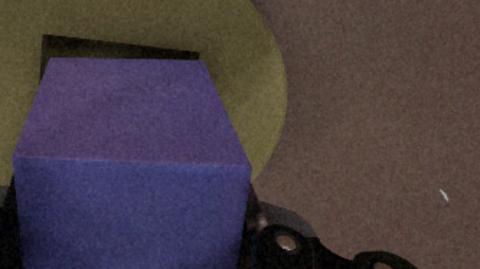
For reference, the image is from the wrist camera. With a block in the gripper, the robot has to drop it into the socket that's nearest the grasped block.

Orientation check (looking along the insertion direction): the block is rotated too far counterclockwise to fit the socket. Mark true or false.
True
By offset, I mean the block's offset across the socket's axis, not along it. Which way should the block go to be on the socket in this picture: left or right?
left
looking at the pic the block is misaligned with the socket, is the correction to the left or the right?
to the left
